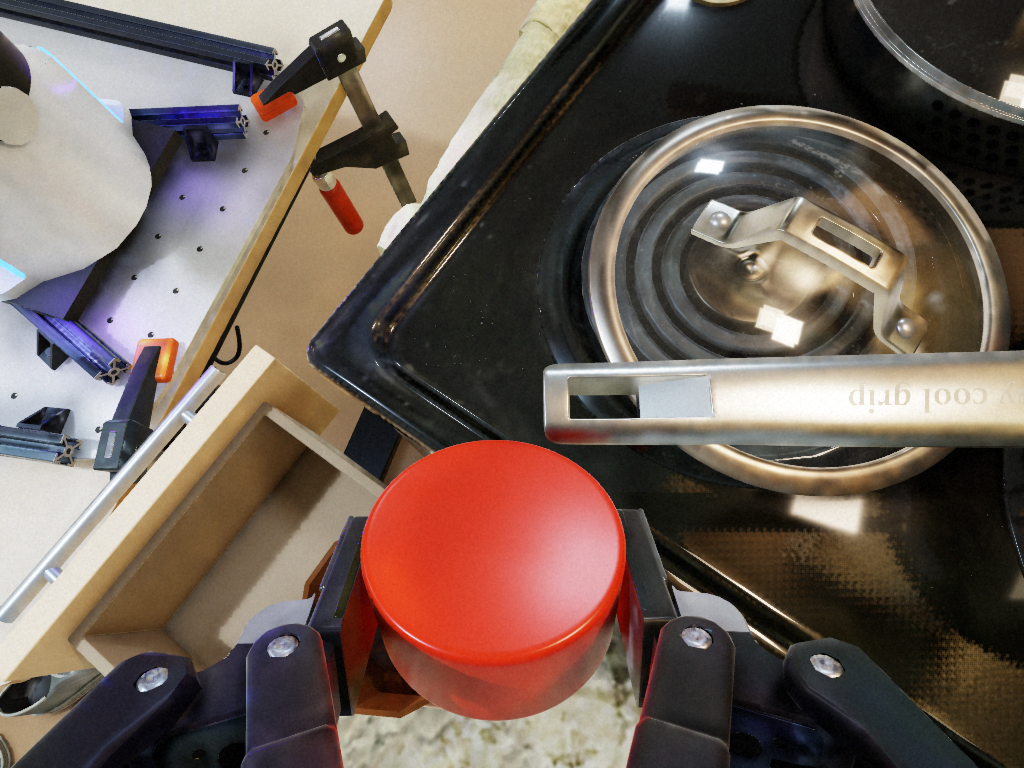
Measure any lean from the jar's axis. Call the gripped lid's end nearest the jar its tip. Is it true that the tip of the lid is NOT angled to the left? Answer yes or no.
no
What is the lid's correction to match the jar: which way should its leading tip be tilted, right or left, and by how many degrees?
Right, 3.2 degrees
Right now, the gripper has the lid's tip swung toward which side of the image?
Left
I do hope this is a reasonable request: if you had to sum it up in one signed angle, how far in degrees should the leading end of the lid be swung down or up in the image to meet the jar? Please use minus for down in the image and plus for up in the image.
+28.3°
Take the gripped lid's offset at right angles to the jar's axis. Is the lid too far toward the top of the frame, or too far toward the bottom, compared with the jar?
Too far toward the top
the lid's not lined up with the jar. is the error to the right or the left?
to the right
